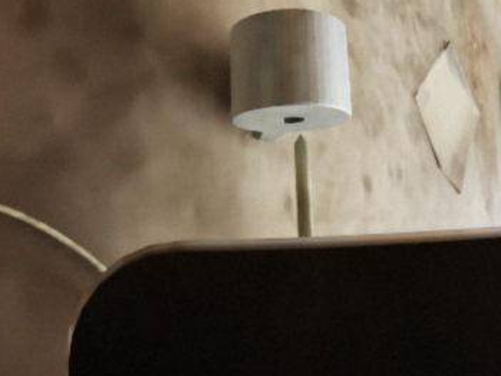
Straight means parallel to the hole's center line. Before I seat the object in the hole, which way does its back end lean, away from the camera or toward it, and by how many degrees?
Toward the camera, by 8 degrees.

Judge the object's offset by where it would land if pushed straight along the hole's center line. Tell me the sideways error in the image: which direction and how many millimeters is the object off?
Right, 2 mm

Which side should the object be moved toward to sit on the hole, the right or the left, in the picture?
left

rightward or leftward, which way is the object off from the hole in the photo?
rightward
